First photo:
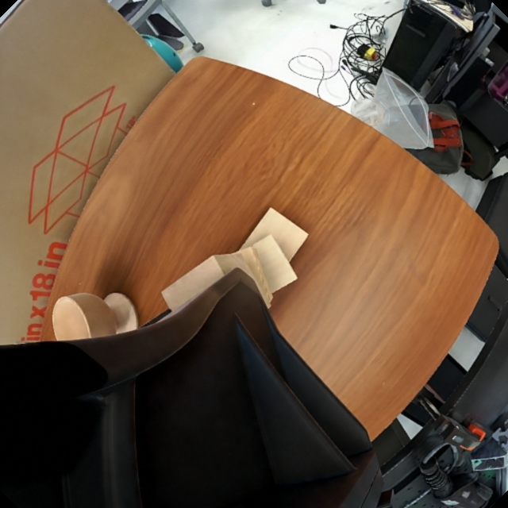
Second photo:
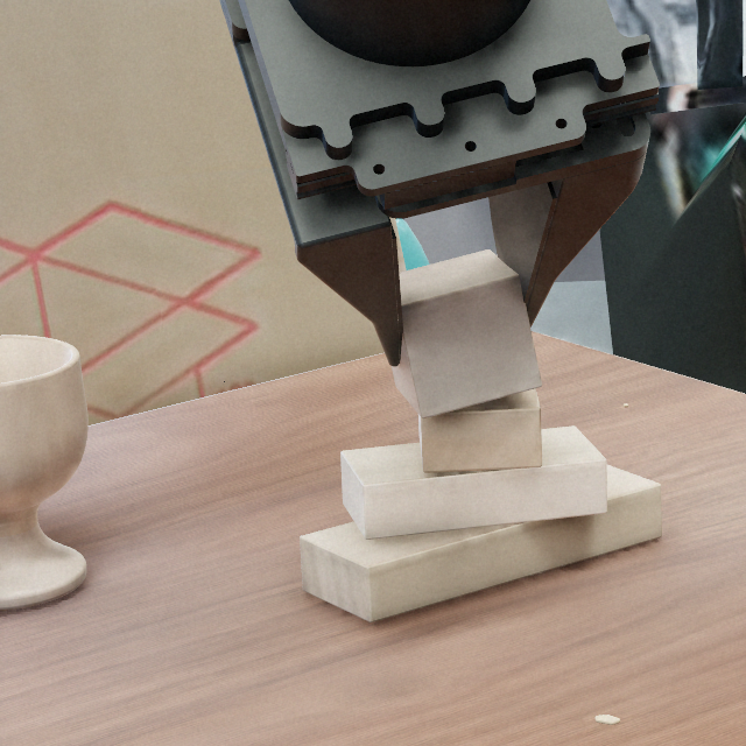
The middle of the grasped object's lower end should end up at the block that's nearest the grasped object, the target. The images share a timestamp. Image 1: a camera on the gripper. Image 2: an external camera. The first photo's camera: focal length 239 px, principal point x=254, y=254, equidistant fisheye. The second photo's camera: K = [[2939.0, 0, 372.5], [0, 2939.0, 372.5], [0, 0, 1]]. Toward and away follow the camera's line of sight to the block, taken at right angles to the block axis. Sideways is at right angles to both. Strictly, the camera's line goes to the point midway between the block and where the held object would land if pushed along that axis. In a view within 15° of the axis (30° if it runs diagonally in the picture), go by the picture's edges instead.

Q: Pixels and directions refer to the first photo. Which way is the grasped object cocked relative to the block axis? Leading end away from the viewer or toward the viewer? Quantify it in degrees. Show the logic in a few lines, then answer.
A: Leading end at x=231, y=293
10 mm back along its center line: x=222, y=298
If it were straight, that would be at x=225, y=296
The difference has a component of 3.4 px away from the viewer
At about 2.11 px/mm, that's 3.4 / 2.11 = 1.6 mm
Its rear end leans asin(1.6 / 10) = 9° that way, so its leading end points toward the viewer
Answer: toward, 9°

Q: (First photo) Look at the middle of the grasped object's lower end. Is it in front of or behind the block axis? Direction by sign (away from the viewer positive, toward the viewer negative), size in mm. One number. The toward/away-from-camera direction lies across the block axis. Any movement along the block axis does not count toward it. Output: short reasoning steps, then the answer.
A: The first photo: leading end at x=231, y=293, block at x=234, y=283
The second photo: leading end at x=468, y=387, block at x=477, y=393
Let g be the gap along the axis, d the offset away from the first photo's camera, and s the offset downward in the first photo
s ≈ 4.1 mm
In the first photo it looks 3.0 mm out along the axis: 0.26 g + 0.96 d - 0.06 s = 3.0
In the second photo it looks 1.3 mm out along the axis: 0.96 g - 0.04 d - 0.29 s = 1.3
Solving: g = 2.7 mm, d = 2.6 mm
Answer: 2.6

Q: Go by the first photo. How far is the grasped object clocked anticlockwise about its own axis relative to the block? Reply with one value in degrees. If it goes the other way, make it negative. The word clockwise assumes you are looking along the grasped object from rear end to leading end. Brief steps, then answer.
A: Across its leading end, its midline runs from x=216, y=268 to x=246, y=319
Matched to the block, that would run from x=221, y=266 to x=241, y=321
So it's rolled about 11° anticlockwise
Answer: 11

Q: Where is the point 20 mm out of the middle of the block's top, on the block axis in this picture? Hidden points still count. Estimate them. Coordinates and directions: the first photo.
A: x=222, y=287

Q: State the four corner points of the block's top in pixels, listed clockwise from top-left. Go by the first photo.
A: x=199, y=265, x=251, y=245, x=271, y=302, x=217, y=319

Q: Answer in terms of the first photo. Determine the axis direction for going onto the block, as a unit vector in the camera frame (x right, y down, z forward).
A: [0.16, 0.03, 0.99]

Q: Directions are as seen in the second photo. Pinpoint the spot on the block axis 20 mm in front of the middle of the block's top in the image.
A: x=474, y=313

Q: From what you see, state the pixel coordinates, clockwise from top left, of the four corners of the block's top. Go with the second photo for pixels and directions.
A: x=416, y=378, x=532, y=373, x=541, y=407, x=420, y=413

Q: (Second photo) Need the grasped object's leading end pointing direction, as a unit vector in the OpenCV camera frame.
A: [0.20, 0.93, 0.30]

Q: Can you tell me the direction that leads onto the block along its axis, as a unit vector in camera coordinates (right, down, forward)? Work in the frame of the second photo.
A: [0.05, 0.96, 0.28]

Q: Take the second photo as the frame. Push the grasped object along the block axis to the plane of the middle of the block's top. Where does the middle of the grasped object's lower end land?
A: x=468, y=398

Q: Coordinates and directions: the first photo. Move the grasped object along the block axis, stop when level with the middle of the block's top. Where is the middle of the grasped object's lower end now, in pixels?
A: x=232, y=293
